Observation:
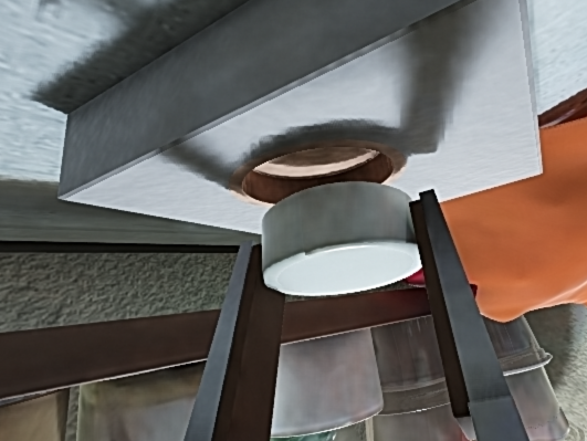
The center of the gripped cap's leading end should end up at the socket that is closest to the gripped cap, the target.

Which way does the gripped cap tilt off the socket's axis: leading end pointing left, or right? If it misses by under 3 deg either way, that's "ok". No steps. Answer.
ok

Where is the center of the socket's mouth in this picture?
(319, 180)

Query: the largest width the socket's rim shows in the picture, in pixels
153 px

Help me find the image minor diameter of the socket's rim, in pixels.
55 px

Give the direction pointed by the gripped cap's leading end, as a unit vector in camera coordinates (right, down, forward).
[-0.13, -0.86, 0.50]

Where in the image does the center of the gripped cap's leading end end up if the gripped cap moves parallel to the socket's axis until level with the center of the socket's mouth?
(332, 178)

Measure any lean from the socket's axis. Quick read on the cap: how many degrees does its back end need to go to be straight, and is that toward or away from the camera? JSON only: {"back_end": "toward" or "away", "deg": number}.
{"back_end": "away", "deg": 9}

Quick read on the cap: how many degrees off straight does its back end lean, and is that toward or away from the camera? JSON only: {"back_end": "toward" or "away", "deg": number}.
{"back_end": "toward", "deg": 9}

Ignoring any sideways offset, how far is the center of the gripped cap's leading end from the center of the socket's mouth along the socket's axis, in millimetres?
11 mm

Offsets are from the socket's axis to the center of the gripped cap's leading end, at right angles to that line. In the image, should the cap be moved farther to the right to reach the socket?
No

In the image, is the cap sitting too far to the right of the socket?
Yes

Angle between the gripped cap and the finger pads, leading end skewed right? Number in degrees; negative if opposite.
1

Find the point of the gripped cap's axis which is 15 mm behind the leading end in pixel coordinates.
(345, 271)

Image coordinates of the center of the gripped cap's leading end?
(338, 217)

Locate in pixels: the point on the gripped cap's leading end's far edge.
(341, 244)
